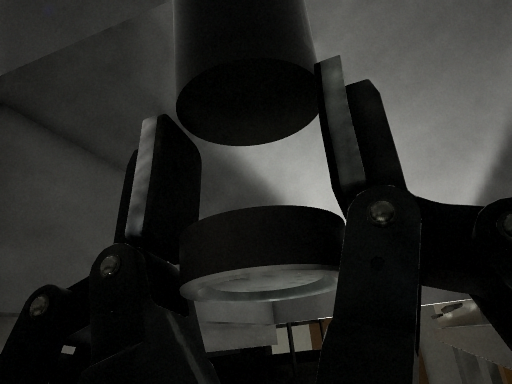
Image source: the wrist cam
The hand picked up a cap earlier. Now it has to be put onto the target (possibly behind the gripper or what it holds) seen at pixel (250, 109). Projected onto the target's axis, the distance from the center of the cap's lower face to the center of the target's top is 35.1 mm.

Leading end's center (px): x=262, y=236
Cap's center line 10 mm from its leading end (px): x=266, y=276
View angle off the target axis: 56 deg
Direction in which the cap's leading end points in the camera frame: [-0.08, -0.91, 0.41]
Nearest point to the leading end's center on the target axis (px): x=264, y=232
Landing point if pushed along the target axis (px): x=249, y=116
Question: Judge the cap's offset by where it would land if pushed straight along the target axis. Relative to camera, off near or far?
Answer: Far
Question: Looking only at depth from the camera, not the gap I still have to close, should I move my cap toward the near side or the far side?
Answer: Toward the near side.
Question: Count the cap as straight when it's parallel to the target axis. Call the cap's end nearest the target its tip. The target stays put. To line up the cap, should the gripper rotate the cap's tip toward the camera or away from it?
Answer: Rotate the tip 2° toward the camera.
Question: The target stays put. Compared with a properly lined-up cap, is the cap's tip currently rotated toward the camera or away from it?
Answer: The tip is rotated 2° away from the camera.
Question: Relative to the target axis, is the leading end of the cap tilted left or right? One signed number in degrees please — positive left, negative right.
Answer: -1
